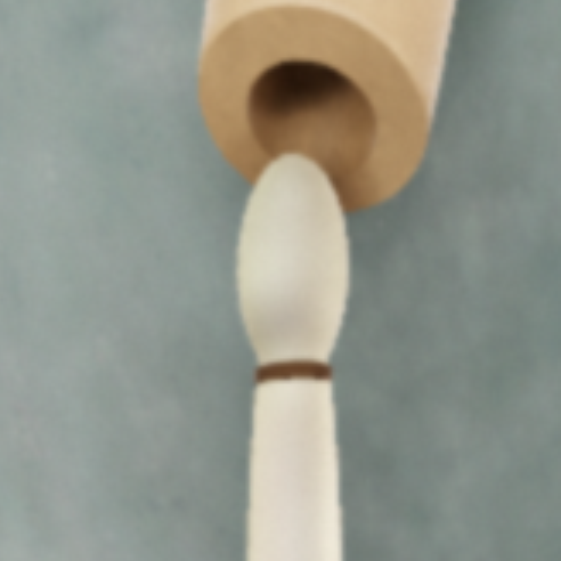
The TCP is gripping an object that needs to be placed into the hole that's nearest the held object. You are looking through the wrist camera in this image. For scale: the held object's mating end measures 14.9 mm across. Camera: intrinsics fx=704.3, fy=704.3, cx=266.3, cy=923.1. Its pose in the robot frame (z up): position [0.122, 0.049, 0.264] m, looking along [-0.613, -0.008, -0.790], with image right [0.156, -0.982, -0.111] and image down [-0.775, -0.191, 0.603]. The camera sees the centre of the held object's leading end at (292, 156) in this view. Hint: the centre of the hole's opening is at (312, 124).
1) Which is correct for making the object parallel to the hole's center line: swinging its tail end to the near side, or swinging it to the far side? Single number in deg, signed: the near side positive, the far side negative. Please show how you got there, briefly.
If it were straight, the object would be seen about 57° from end-on
It's seen about 73° from end-on
Its tail end leans 73 - 57 = 16° to the far side, so its leading end points to the near side
=> 16
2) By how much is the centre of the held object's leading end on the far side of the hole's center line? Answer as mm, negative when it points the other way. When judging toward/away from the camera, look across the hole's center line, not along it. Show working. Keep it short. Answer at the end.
Leading end at (292, 156), hole at (312, 124)
Gap along the axis ≈ 1.6 mm
Pushed straight in, it lands at (294, 140)
Its miss has a component of 20.8 px to the far side
Scale that way ≈ 6.62 px/mm
Offset = 20.8 / 6.62 = 3.1 mm
=> 3.1
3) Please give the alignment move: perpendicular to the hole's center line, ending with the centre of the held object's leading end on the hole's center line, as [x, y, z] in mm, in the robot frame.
[1.2, -2.2, 2.7]
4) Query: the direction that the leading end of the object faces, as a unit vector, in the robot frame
[0.97, 0.19, -0.11]
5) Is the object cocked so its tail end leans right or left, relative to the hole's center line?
Right
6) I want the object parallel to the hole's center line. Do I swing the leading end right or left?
Right
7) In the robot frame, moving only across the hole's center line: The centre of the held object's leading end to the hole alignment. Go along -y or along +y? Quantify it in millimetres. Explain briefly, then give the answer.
Move right ≈ 1.8 mm, along [-0.05, -0.99, -0.11]
Move to the far side ≈ -3.1 mm, along [-0.40, 0.12, -0.91]
y: 1.8 × -0.99 + -3.1 × 0.12 = -2.2 mm
=> 2.2 mm -y
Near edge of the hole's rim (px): (322, 63)
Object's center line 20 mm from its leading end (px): (293, 354)
